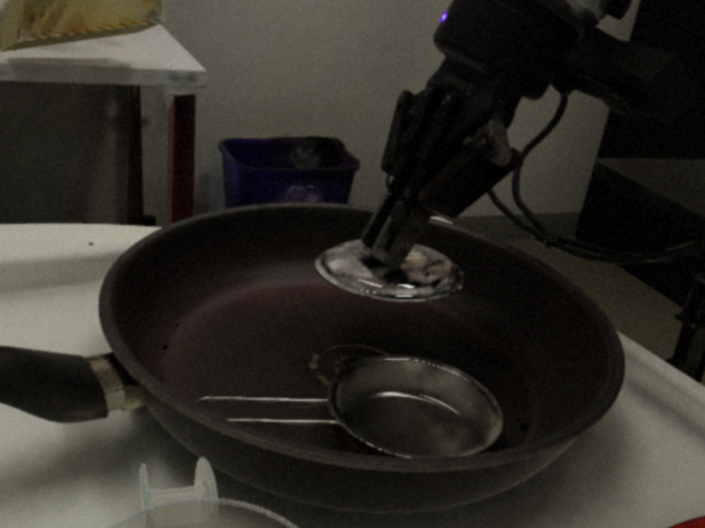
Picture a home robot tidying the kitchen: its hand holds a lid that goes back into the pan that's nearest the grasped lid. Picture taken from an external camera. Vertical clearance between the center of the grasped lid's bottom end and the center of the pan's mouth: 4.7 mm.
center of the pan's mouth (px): (365, 294)
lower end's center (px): (389, 270)
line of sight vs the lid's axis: 68 degrees
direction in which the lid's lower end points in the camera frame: [-0.08, 0.92, 0.38]
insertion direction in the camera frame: [-0.12, 0.89, 0.44]
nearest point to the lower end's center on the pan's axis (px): (366, 287)
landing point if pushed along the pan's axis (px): (388, 276)
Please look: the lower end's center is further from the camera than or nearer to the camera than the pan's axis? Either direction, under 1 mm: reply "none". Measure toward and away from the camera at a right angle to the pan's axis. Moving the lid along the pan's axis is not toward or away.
further
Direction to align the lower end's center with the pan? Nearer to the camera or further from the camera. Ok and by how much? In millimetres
29.9 mm nearer
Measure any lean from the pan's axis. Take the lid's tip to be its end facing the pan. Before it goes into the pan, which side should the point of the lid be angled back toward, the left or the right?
It should be angled back toward the left.
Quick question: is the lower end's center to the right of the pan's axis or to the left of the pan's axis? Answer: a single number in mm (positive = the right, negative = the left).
+12.9
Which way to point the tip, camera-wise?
Away from the camera.
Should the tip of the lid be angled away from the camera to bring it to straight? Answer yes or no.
yes
